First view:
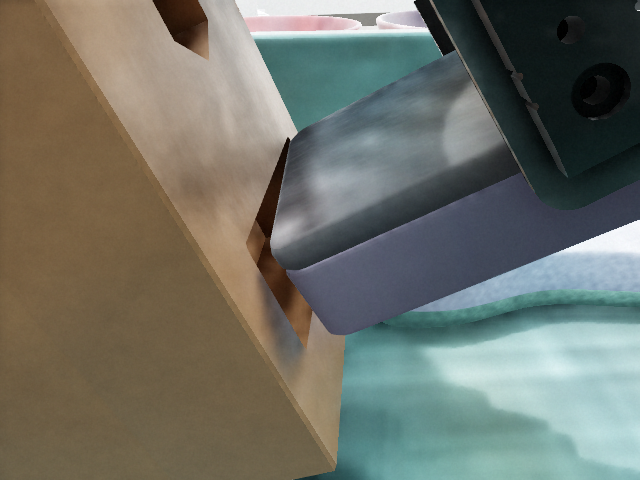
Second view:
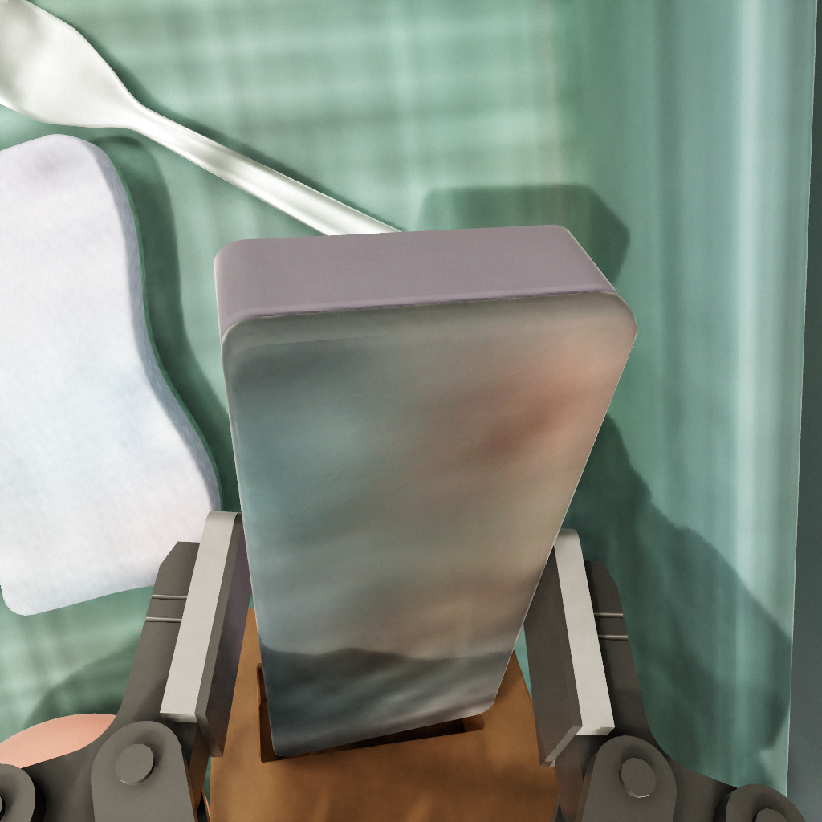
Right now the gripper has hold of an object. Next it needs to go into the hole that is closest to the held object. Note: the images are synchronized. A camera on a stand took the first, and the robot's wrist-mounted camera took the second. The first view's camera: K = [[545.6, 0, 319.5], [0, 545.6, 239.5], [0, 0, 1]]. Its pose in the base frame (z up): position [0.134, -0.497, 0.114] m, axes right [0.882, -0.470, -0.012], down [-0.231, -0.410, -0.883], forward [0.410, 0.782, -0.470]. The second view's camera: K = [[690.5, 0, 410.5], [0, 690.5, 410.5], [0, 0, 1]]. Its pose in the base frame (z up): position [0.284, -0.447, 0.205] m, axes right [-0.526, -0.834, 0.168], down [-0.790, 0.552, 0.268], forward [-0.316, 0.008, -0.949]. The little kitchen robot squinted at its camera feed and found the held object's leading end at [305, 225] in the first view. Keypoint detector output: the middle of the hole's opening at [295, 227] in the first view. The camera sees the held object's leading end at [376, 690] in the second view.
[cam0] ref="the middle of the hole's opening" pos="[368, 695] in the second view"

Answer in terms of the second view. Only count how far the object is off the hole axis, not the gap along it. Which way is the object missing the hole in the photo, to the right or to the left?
It's missing it to the right.
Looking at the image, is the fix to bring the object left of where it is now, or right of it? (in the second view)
The fix is to bring it left.
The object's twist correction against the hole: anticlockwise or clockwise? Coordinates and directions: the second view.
The twist correction is clockwise.
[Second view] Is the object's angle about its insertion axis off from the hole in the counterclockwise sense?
Yes.
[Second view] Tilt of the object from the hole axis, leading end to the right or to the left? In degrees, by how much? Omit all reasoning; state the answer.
0°
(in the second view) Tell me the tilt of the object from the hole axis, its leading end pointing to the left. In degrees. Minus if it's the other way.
0
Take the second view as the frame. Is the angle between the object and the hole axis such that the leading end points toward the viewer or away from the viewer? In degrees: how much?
Away, 6°
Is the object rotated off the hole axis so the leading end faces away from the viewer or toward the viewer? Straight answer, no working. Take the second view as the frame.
Away
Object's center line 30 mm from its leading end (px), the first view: [433, 166]
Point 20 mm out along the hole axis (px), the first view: [380, 197]
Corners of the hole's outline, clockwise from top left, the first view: [288, 135], [327, 216], [306, 350], [244, 245]
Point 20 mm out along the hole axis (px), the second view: [374, 649]
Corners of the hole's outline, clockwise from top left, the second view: [256, 663], [460, 639], [486, 729], [258, 763]
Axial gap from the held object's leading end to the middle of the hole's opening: 2.8 mm
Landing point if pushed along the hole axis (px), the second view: [375, 696]
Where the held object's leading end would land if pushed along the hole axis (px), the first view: [294, 229]
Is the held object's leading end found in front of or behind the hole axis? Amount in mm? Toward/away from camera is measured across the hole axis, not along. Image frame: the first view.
In front, 1.7 mm
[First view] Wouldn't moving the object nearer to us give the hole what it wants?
No
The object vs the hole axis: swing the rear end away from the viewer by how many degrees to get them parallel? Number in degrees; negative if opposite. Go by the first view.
1
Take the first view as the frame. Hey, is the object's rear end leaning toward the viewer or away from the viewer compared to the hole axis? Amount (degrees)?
Toward, 1°
